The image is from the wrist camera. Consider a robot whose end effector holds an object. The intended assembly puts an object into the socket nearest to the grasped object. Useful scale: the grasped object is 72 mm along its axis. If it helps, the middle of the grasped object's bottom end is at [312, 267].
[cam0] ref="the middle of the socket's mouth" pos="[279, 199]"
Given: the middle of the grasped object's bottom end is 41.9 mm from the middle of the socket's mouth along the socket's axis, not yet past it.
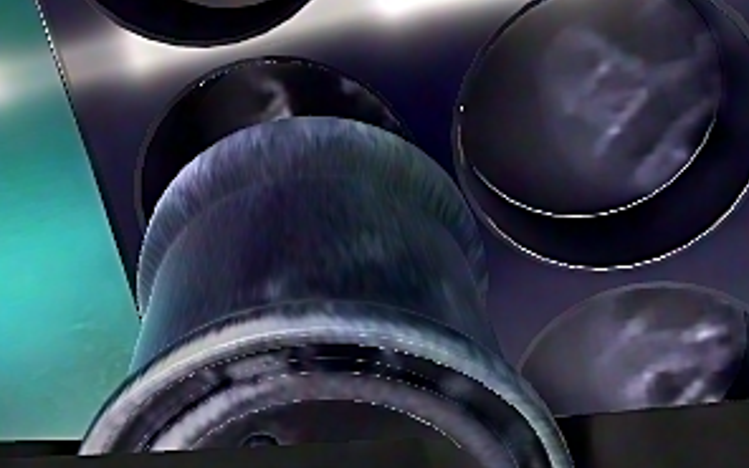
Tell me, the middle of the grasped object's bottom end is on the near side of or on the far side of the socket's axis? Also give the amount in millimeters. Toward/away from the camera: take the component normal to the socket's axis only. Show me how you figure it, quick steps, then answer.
Leading end at [312, 267], socket at [279, 199]
Gap along the axis ≈ 41.9 mm
Pushed straight in, it lands at [330, 200]
Its miss has a component of 15.6 px to the near side
Scale that way ≈ 3.61 px/mm
Offset = 15.6 / 3.61 = 4.3 mm
So: Near side, 4.3 mm

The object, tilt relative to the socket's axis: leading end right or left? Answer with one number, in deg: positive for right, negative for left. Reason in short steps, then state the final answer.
Leading end at [312, 267]
50 mm back along its center line: [319, 431]
If it were straight, that would be at [277, 397]
The difference has a component of 51.3 px right
At about 6.23 px/mm, that's 51.3 / 6.23 = 8.2 mm
Its tail end leans asin(8.2 / 50) = 9° that way, so its leading end points left
So: -9

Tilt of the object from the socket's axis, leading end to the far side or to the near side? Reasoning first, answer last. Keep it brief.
Leading end at [312, 267]
50 mm back along its center line: [319, 431]
If it were straight, that would be at [277, 397]
The difference has a component of 21.5 px to the far side
At about 5.32 px/mm, that's 21.5 / 5.32 = 4.0 mm
Its tail end leans asin(4.0 / 50) = 5° that way, so its leading end points to the near side
So: Near side

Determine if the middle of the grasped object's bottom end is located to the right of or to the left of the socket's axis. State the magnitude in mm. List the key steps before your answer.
Leading end at [312, 267], socket at [279, 199]
Gap along the axis ≈ 41.9 mm
Pushed straight in, it lands at [330, 200]
Its miss has a component of 48.4 px right
Scale that way ≈ 3.87 px/mm
Offset = 48.4 / 3.87 = 12.5 mm
So: Right, 12.5 mm

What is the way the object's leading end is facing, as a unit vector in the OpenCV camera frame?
[-0.03, -0.45, 0.89]

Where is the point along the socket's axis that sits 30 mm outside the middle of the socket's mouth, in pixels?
[260, 244]

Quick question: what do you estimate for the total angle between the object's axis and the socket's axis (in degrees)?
11 deg
